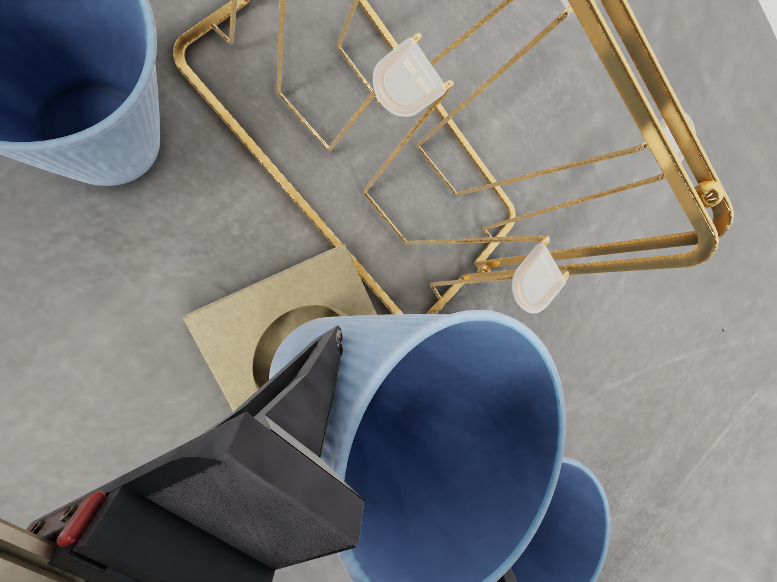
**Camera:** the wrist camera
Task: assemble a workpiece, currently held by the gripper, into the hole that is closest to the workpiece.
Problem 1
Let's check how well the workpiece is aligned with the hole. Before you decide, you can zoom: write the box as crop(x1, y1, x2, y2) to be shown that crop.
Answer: crop(180, 240, 510, 570)
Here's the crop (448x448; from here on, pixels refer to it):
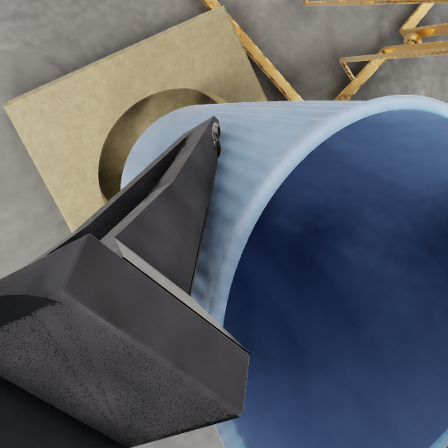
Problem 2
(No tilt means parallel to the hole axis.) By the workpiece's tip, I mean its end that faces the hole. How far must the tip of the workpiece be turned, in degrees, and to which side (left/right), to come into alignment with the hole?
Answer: 10 degrees, right
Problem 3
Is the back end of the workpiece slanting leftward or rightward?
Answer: It slants rightward.
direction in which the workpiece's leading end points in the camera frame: [-0.52, -0.06, 0.85]
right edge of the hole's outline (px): (257, 162)
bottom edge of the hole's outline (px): (182, 247)
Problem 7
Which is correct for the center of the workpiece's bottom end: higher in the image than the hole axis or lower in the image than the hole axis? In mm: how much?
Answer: lower, 1 mm
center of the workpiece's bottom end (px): (196, 180)
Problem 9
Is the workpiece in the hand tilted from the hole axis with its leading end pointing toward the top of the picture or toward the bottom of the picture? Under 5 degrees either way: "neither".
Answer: neither
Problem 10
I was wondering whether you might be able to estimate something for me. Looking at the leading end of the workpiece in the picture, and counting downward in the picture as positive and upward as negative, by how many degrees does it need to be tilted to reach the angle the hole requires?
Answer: +3°
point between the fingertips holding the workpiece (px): (289, 217)
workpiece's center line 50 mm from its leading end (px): (262, 219)
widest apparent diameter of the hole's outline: 164 px
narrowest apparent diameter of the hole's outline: 153 px
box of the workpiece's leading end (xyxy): [119, 104, 262, 255]
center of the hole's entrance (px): (182, 167)
